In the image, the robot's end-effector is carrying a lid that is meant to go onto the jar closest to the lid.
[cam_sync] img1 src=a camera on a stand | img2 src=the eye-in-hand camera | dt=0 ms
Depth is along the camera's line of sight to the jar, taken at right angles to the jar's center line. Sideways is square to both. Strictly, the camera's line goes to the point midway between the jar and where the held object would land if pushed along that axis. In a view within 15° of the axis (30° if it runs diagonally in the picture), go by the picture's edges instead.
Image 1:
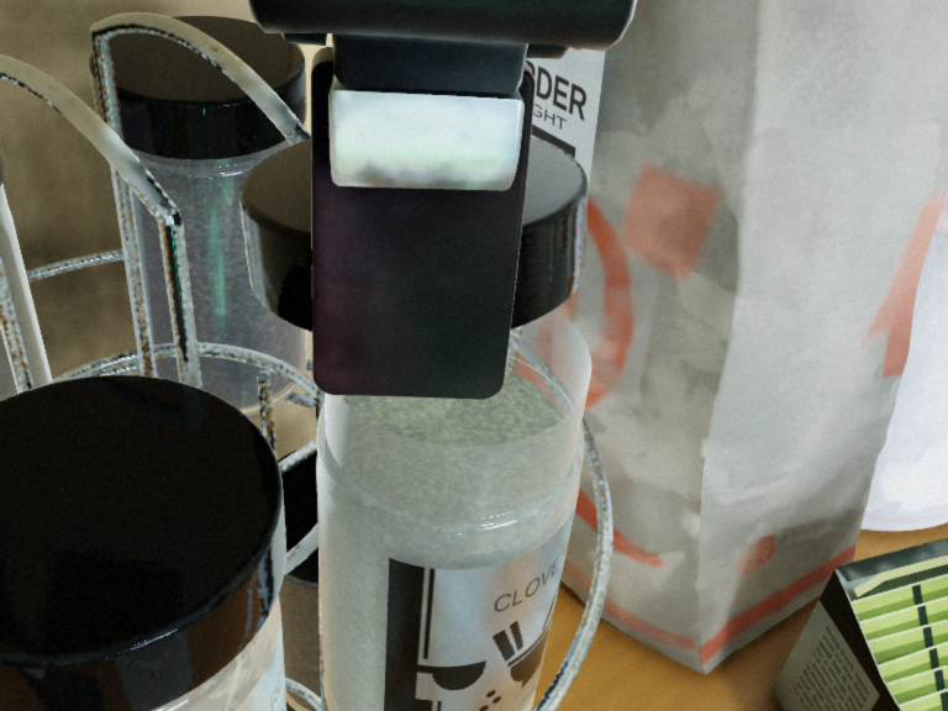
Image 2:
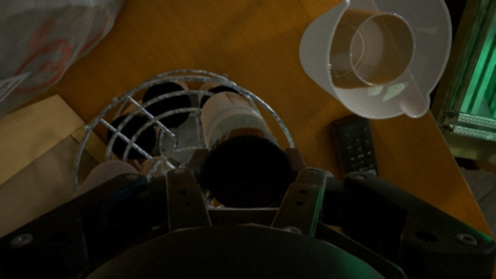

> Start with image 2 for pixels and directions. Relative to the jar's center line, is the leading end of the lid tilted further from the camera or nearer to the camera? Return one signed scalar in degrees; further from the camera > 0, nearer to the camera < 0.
-0.6
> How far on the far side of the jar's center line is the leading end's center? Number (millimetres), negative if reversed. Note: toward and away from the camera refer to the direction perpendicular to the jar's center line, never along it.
6
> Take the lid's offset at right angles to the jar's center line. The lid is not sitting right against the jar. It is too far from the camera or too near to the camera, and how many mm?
Too far from the camera, by 6 mm.
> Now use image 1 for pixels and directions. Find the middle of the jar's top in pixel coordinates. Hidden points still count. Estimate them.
(452, 423)
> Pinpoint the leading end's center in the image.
(418, 263)
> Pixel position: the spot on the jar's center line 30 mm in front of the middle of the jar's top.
(468, 265)
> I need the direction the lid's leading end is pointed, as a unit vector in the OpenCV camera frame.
[0.01, 0.86, 0.51]
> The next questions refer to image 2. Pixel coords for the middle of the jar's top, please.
(238, 139)
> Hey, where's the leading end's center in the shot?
(247, 165)
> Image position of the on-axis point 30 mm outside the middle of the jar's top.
(246, 153)
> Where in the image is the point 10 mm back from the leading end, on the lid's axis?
(247, 173)
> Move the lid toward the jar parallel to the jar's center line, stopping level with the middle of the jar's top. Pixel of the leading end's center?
(238, 149)
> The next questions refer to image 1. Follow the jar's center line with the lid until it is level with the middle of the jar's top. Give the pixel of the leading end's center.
(408, 423)
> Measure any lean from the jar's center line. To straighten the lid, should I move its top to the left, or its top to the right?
Top to the right
